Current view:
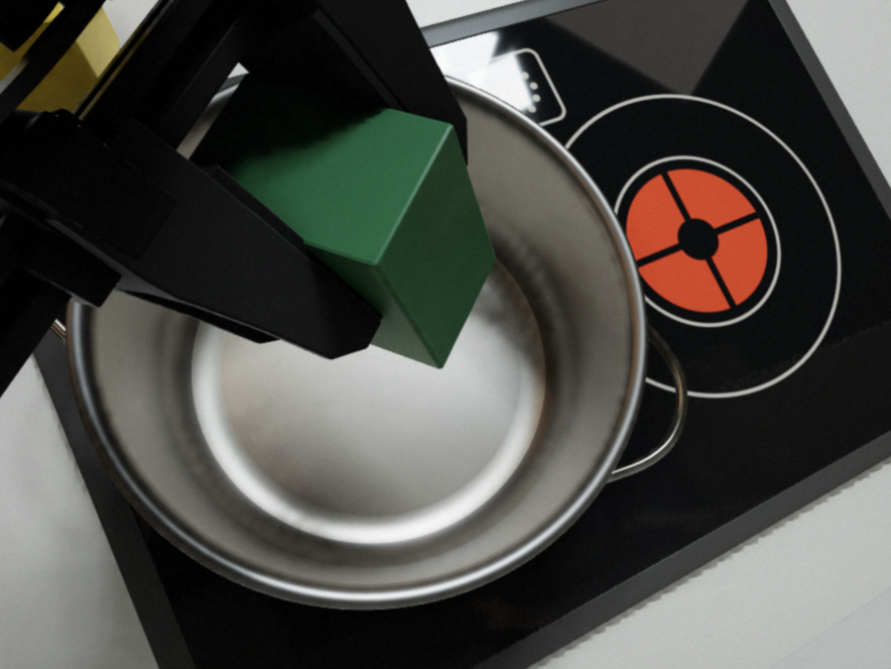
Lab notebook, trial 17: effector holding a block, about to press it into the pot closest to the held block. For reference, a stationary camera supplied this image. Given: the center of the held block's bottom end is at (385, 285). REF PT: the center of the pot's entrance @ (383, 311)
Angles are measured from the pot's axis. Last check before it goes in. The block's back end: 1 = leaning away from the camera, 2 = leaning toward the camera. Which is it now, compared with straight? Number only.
1
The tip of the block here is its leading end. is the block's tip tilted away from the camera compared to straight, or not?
no
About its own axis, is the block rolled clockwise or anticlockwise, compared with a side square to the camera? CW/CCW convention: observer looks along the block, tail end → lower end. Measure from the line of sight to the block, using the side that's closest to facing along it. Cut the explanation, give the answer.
Anticlockwise
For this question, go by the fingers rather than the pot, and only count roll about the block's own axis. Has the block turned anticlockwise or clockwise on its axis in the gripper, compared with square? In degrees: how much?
Anticlockwise, 1°
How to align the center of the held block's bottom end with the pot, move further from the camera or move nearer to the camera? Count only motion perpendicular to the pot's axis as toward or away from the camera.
Nearer
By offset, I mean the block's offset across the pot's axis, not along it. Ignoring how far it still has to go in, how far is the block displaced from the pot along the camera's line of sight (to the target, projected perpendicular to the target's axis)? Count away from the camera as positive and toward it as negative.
+2.0 mm
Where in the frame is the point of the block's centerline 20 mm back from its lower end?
(348, 227)
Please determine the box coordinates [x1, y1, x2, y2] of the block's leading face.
[276, 209, 497, 371]
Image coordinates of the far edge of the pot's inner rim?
(404, 74)
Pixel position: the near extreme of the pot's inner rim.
(357, 594)
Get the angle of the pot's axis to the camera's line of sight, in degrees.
18°
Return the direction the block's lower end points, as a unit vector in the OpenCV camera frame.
[0.15, 0.36, 0.92]
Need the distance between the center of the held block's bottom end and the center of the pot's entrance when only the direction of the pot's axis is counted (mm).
10.9 mm
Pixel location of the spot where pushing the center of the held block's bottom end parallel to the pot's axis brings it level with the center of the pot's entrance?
(384, 302)
